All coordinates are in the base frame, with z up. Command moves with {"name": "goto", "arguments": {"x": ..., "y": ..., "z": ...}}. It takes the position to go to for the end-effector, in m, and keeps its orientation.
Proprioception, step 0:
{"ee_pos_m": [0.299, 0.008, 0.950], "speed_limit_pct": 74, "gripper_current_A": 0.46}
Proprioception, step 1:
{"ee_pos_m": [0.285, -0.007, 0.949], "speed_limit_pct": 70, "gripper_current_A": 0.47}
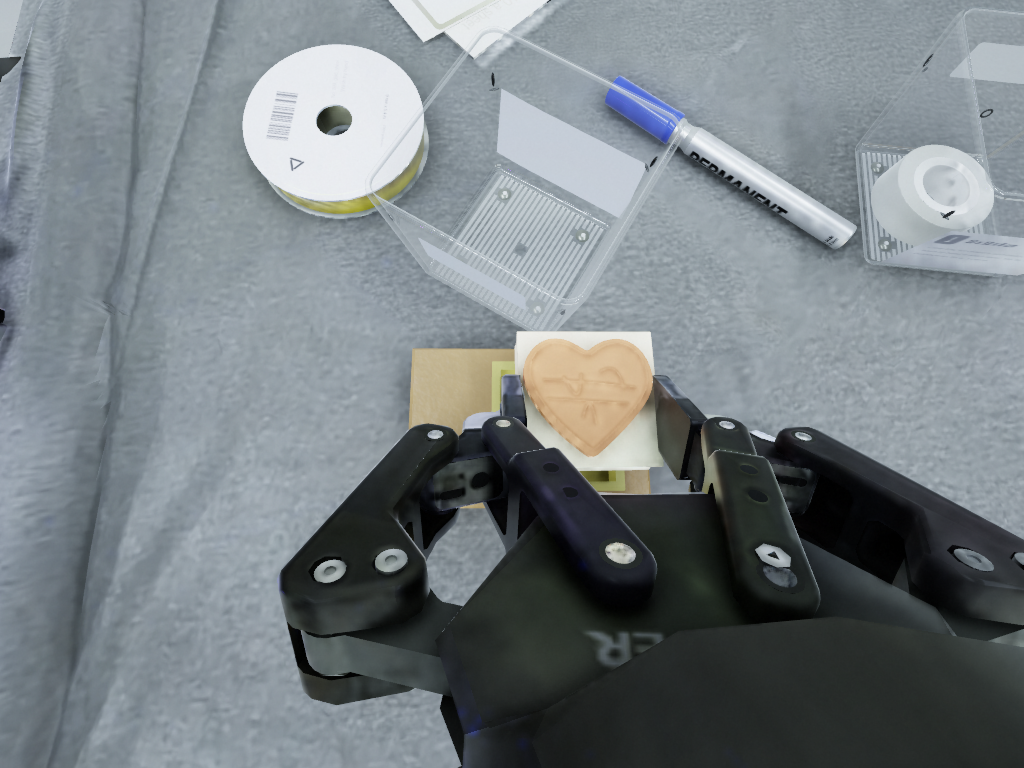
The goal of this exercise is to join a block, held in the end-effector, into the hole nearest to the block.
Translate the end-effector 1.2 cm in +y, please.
{"name": "goto", "arguments": {"x": 0.285, "y": 0.005, "z": 0.949}}
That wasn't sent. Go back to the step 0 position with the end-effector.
{"name": "goto", "arguments": {"x": 0.299, "y": 0.008, "z": 0.950}}
